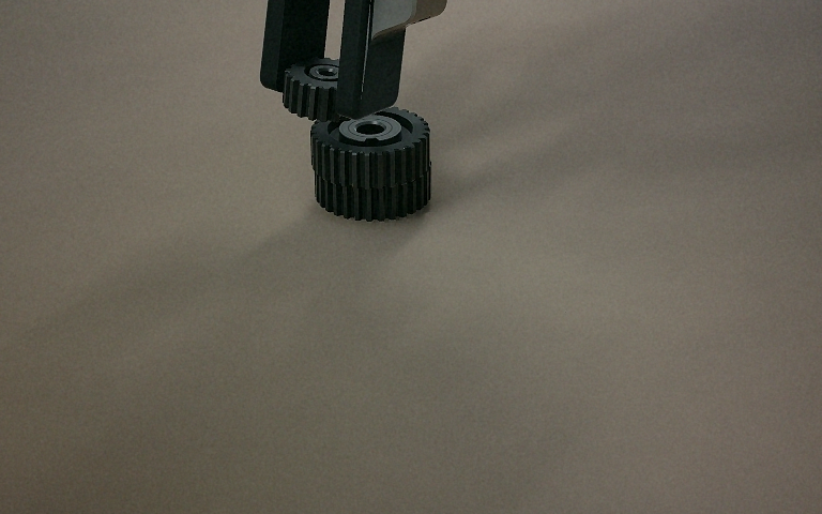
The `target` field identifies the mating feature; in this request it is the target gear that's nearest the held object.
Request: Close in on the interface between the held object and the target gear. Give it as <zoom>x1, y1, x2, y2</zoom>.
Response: <zoom>100, 0, 510, 410</zoom>
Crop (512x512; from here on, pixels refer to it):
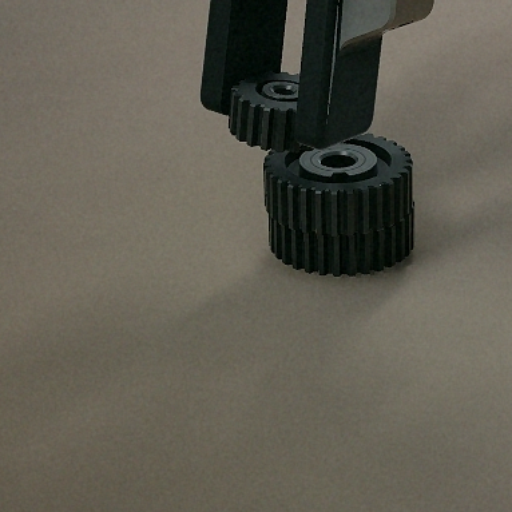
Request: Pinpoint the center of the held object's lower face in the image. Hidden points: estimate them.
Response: (280,132)
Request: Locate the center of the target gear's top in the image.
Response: (338,159)
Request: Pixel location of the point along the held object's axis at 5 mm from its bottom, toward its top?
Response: (282,110)
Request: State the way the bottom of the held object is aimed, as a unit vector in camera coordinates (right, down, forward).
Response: [-0.10, 0.88, 0.46]
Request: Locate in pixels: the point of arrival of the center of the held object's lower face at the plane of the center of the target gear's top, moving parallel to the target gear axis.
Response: (281,175)
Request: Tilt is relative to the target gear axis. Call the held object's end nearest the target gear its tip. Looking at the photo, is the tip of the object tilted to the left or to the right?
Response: To the left.
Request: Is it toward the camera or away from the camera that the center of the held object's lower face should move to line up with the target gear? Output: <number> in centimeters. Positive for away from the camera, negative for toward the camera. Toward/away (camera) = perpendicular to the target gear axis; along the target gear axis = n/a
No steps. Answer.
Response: 0.76
